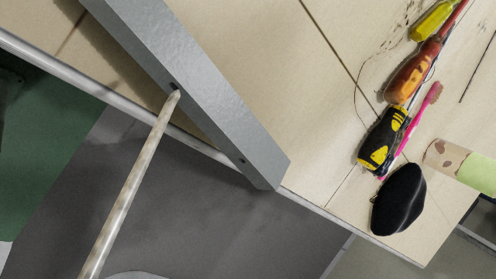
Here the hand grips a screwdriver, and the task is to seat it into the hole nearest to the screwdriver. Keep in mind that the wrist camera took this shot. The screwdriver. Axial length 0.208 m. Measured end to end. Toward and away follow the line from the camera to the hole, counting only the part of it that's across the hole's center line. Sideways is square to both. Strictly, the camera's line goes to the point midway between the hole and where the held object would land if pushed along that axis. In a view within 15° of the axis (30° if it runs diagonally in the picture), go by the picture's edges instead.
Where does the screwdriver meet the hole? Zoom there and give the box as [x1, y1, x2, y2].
[150, 40, 250, 140]
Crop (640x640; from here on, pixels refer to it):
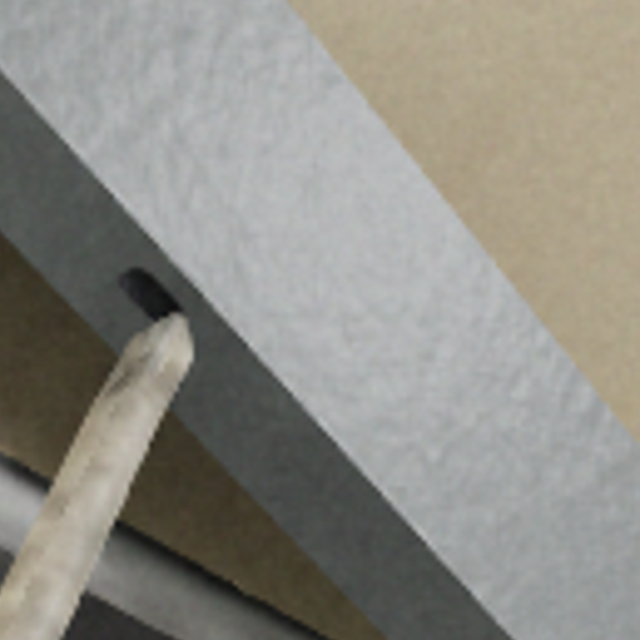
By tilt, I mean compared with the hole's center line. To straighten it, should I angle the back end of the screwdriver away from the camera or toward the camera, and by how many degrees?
Away from the camera, 22 degrees
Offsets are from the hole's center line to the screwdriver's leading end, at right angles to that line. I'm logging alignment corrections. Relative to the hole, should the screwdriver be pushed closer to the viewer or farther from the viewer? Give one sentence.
It should be pushed farther from the viewer.
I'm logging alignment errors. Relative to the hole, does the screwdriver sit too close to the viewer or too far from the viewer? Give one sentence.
It sits too close to the viewer.
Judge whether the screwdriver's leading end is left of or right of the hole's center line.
Right
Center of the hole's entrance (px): (150, 296)
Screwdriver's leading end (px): (178, 317)
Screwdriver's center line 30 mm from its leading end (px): (73, 534)
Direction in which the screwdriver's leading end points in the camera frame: [0.11, -0.70, 0.71]
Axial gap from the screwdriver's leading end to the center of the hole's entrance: 4.6 mm
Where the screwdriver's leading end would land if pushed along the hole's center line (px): (207, 283)
